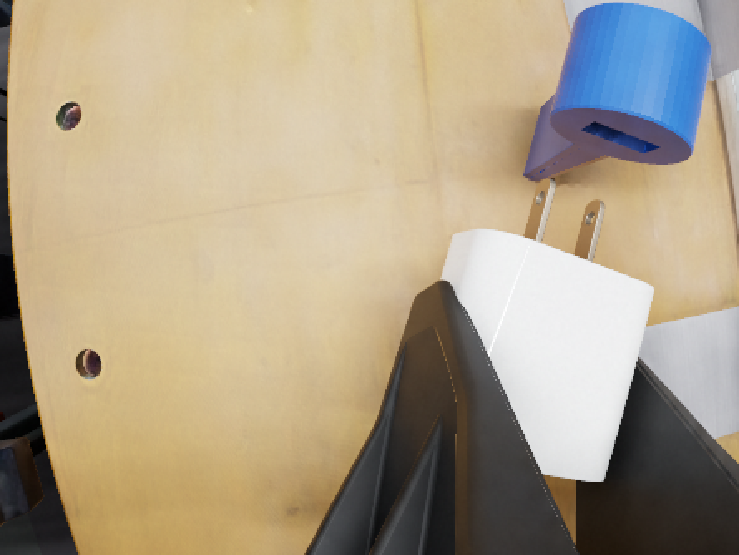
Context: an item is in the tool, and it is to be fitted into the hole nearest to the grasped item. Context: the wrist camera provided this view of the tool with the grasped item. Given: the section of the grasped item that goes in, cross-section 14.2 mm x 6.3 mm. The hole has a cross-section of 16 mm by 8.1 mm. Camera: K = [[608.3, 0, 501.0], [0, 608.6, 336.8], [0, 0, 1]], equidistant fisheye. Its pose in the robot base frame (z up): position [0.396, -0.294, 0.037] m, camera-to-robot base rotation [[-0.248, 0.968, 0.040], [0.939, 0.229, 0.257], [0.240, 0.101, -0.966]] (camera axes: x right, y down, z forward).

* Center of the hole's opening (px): (620, 138)
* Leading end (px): (573, 190)
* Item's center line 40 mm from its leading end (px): (525, 373)
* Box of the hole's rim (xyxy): [580, 121, 660, 153]
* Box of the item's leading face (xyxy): [538, 177, 607, 203]
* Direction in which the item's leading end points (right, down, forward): [0.26, -0.97, 0.02]
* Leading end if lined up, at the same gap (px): (606, 198)
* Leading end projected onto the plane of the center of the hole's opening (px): (587, 130)
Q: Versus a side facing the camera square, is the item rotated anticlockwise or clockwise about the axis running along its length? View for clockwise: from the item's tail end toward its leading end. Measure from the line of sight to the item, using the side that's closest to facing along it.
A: Clockwise
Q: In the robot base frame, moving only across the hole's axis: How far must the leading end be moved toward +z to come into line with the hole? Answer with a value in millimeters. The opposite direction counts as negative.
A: 3
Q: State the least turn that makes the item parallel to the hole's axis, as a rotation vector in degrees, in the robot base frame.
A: [0, 3, 2]
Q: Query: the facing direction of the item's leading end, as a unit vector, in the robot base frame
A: [-1.00, 0.03, -0.06]
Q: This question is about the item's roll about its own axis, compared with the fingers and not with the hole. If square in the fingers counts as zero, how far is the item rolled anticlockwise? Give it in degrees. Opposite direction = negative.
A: 5
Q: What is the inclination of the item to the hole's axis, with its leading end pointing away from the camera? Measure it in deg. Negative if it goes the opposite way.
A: 4
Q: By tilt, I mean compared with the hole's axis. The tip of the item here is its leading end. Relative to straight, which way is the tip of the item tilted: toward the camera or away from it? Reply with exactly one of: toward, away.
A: away
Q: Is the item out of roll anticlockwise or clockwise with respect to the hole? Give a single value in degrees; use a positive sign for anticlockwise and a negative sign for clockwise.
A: -10
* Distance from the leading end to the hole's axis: 7 mm
